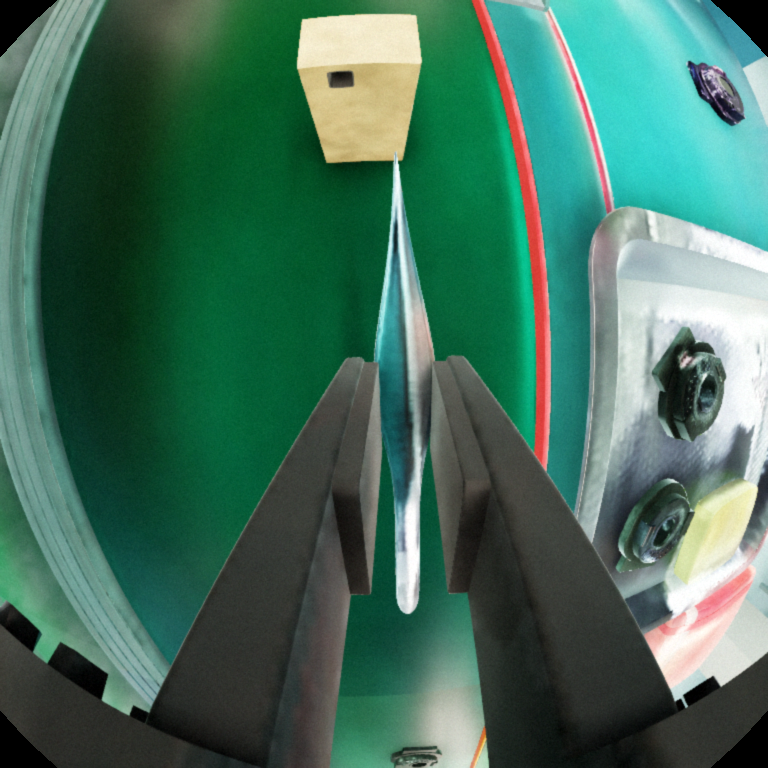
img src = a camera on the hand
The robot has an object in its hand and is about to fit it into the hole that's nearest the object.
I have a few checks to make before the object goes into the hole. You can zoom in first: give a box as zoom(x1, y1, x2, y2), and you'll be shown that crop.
zoom(290, 30, 620, 360)
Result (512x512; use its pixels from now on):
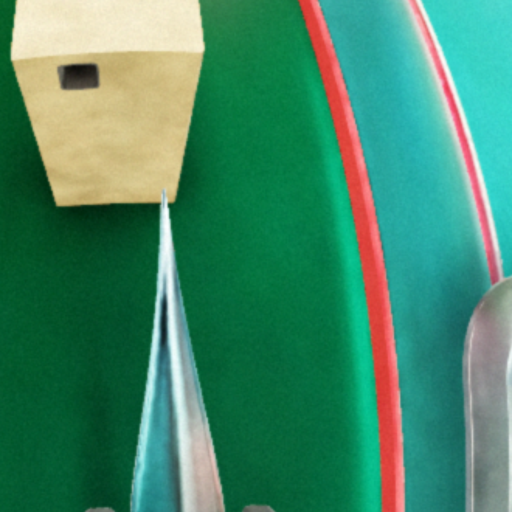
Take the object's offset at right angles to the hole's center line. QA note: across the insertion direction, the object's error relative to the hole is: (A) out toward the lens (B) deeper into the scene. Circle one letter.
A
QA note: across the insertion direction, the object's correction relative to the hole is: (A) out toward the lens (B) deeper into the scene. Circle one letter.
B
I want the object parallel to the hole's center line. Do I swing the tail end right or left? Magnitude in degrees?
1 deg left
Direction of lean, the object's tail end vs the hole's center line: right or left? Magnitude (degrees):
1 deg right
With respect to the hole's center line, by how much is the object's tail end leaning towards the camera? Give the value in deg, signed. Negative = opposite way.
-2
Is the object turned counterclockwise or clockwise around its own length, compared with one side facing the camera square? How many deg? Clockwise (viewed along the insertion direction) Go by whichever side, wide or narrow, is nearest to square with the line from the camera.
5 deg clockwise
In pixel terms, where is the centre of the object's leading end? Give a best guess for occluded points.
(163, 192)
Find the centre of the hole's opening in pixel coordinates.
(79, 77)
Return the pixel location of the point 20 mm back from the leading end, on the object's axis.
(169, 319)
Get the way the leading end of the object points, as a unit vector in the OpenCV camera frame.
[-0.04, -0.98, -0.21]
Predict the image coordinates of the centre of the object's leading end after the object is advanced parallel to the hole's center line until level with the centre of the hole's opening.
(156, 61)
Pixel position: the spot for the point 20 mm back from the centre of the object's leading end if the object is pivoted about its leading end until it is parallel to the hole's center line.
(168, 318)
